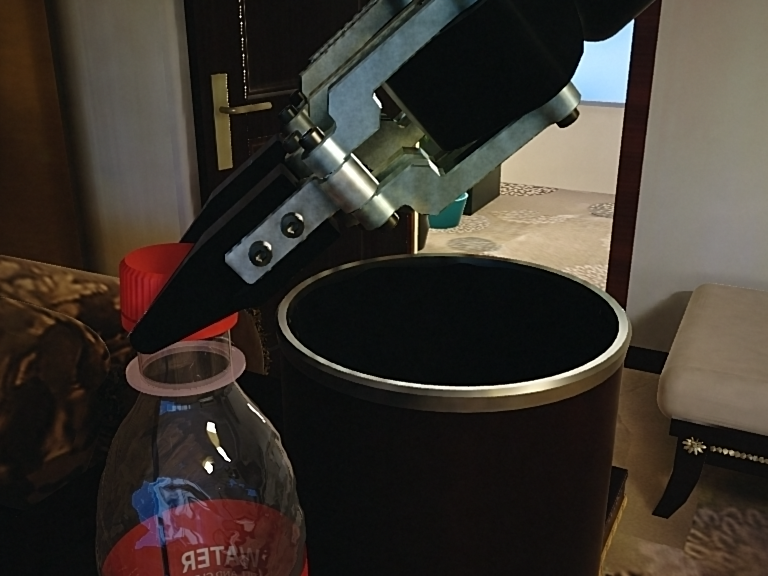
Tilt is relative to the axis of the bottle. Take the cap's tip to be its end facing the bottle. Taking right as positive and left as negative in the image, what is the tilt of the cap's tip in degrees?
-3°

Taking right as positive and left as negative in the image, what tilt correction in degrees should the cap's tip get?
3°
